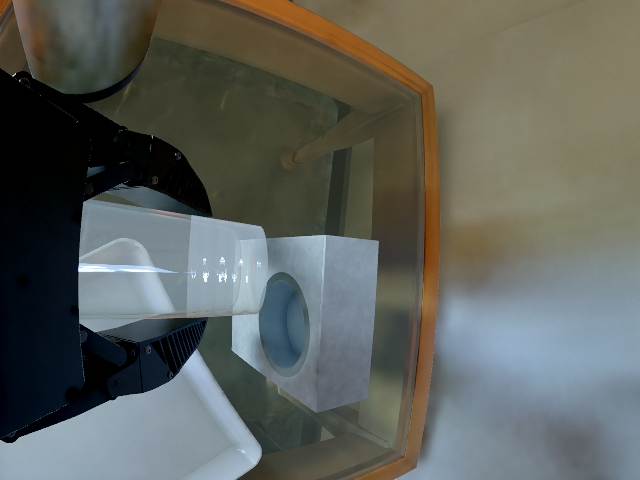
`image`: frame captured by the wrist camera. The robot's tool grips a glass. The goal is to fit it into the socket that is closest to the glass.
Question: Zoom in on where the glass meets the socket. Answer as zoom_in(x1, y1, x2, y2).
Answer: zoom_in(40, 60, 420, 440)
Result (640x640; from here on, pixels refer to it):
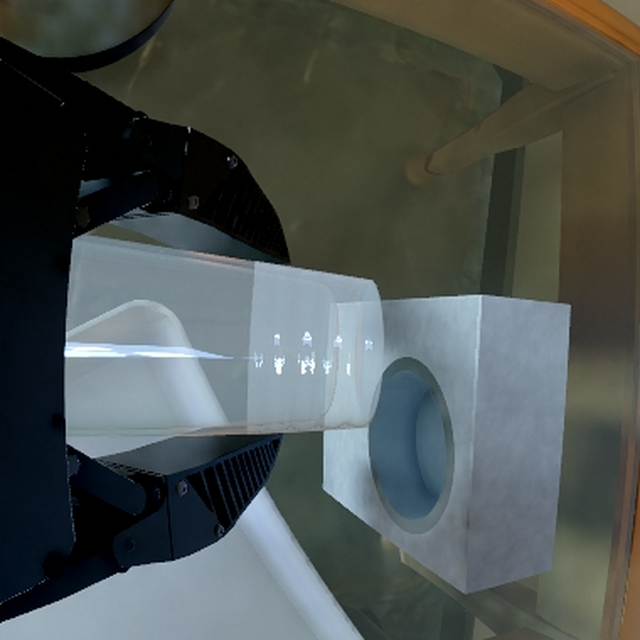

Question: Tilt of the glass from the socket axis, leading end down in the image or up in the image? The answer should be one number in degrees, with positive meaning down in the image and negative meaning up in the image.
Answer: 1

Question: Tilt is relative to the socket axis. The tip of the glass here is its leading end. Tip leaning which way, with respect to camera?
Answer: Toward the camera.

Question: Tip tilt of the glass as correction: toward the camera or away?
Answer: As correction, the tip should be tilted 12° away from the camera.

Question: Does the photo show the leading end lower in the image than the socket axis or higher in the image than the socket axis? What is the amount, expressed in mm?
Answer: Higher, 31.9 mm

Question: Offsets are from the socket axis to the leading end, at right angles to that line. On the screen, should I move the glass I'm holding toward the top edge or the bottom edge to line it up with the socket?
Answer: bottom

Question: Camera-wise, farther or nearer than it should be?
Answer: Nearer

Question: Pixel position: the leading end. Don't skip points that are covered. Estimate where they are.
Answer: (367, 353)

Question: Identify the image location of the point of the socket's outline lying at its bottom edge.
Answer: (407, 519)

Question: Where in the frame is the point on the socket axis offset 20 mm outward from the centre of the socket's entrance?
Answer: (353, 448)

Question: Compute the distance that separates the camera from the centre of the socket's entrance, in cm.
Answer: 19.7 cm

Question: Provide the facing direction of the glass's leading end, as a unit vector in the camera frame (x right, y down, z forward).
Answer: [0.92, 0.07, 0.39]

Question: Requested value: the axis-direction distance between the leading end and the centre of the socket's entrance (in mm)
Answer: 17.6 mm

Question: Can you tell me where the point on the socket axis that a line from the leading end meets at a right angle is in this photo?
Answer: (359, 448)

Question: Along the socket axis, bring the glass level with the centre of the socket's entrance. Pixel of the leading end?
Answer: (414, 355)
